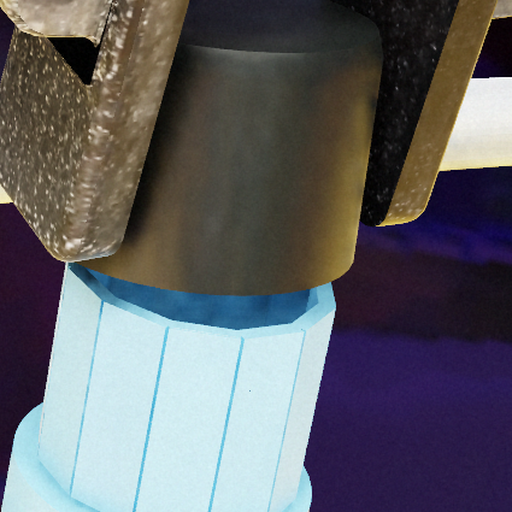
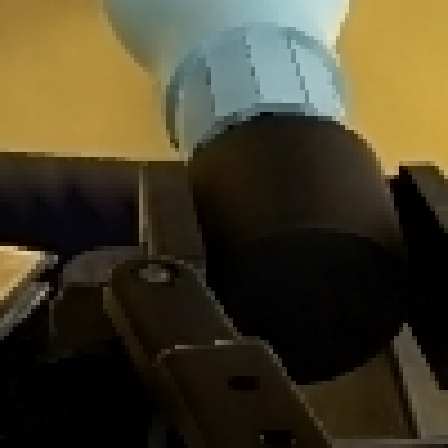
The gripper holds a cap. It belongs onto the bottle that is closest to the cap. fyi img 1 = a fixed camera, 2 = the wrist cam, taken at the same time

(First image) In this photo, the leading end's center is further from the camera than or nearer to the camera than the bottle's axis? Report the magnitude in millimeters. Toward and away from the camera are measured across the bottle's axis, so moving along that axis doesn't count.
Further, 0.9 mm

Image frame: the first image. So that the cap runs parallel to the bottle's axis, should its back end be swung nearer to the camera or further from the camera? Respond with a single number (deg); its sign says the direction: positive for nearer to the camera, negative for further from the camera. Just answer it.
5

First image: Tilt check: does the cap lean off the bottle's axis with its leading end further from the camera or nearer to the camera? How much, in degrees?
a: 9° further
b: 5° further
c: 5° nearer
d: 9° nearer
c

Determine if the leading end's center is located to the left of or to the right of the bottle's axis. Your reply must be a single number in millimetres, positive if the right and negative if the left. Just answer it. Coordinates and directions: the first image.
-1.6

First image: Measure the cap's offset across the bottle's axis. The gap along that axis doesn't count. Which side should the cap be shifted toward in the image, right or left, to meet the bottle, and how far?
Right, 1.6 mm

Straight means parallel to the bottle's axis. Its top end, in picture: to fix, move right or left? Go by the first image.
right

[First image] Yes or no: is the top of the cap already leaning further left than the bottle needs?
yes
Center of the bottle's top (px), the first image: (200, 270)
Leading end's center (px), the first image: (193, 236)
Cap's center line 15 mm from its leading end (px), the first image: (206, 112)
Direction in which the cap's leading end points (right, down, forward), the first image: [-0.09, 0.97, 0.22]
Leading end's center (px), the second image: (279, 201)
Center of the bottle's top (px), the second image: (273, 181)
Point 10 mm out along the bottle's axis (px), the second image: (281, 214)
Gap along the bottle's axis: 3.7 mm
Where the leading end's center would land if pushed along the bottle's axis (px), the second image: (276, 189)
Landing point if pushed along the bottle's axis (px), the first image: (188, 264)

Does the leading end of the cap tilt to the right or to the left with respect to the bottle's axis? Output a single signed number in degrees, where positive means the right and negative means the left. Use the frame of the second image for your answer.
1
